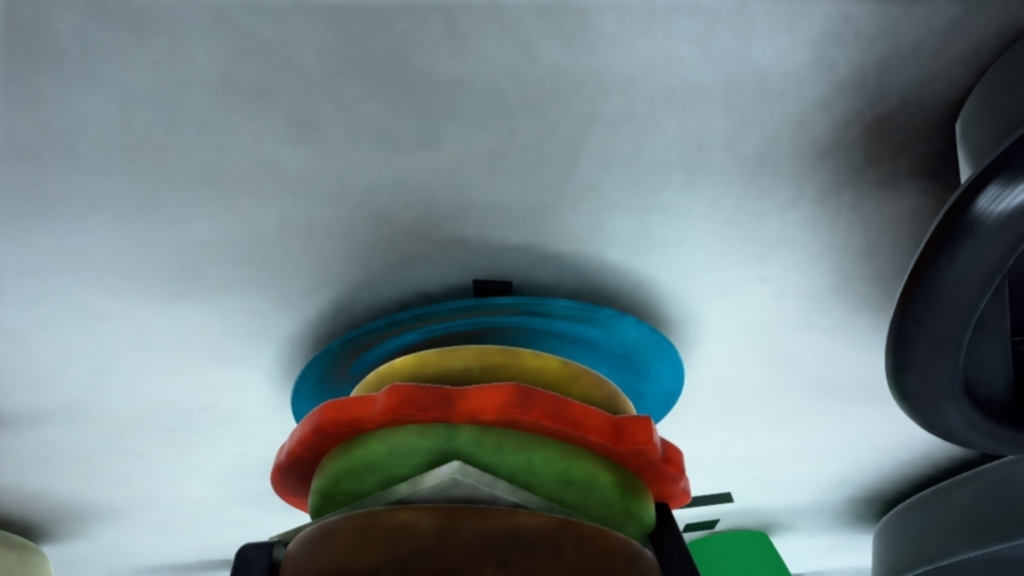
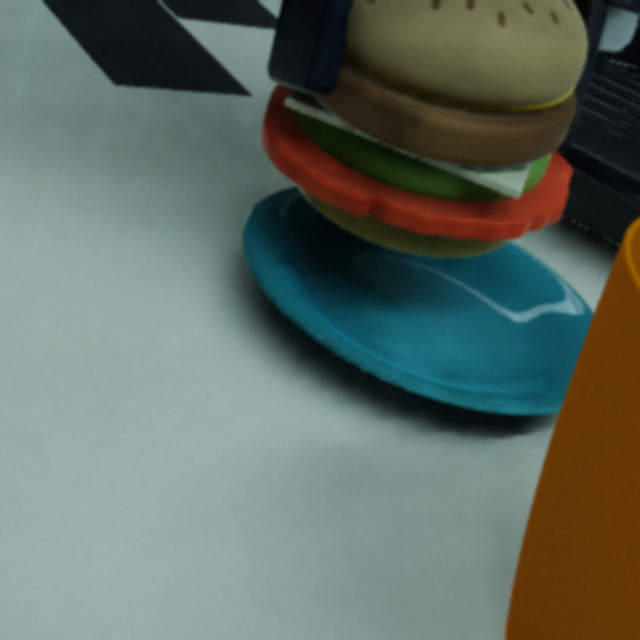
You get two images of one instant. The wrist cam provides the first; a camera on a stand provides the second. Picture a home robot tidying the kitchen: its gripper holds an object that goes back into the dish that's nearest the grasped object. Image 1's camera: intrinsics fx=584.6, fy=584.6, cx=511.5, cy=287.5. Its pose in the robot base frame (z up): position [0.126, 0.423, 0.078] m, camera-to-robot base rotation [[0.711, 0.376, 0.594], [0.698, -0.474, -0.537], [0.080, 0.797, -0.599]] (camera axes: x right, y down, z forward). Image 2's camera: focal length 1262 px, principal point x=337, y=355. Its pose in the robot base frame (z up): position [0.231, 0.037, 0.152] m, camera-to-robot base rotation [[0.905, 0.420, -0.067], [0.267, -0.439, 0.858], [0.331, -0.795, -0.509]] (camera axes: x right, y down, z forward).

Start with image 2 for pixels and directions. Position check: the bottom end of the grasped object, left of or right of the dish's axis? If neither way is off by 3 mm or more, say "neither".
Left
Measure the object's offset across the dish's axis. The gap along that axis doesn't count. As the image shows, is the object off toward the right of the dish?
No
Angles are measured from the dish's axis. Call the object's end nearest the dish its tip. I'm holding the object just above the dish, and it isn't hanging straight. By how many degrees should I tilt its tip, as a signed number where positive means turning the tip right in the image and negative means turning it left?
-5°
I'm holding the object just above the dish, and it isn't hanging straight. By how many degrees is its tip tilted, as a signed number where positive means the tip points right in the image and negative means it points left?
5°
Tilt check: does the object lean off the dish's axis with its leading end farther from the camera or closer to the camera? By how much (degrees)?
Farther, 4°
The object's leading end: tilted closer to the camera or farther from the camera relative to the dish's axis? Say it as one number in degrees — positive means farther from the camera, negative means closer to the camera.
4
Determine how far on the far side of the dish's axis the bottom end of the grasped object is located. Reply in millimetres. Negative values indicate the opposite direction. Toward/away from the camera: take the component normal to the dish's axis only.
17.3
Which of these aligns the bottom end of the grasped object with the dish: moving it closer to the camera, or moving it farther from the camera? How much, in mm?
Closer, 17.3 mm
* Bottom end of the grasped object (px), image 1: x=491, y=413
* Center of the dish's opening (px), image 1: x=492, y=413
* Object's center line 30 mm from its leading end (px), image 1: x=483, y=563
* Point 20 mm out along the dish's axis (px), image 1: x=497, y=490
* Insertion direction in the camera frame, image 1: [-0.08, -0.80, 0.60]
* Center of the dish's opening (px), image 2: x=432, y=285
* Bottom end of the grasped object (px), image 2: x=402, y=199
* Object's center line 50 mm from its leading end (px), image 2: x=457, y=16
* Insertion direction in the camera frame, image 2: [-0.33, 0.79, 0.51]
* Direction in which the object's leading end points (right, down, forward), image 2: [-0.23, 0.80, 0.56]
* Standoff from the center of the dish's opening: 11.0 mm
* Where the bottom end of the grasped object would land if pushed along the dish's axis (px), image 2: x=387, y=235
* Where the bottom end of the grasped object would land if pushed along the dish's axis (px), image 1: x=488, y=369
